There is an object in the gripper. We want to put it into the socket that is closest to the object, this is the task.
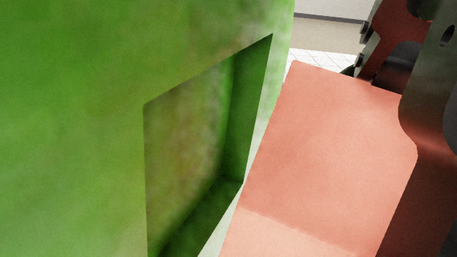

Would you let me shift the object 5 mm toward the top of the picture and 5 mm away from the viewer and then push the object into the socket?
No. That move goes the wrong way. Swing the object's rear end 9° toward the viewer, pivoting on its leading end. Turn it 5° clockwise, as seen from its rear end. Move the object 5 mm toward the top of the picture and 5 mm toward the viewer. Then push it straight in.
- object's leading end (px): [244, 191]
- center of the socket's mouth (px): [218, 165]
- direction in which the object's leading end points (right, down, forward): [-0.93, -0.34, 0.15]
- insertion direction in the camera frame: [-0.90, -0.31, 0.31]
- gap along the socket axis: 10 mm
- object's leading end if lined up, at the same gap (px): [246, 176]
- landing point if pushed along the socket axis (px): [217, 180]
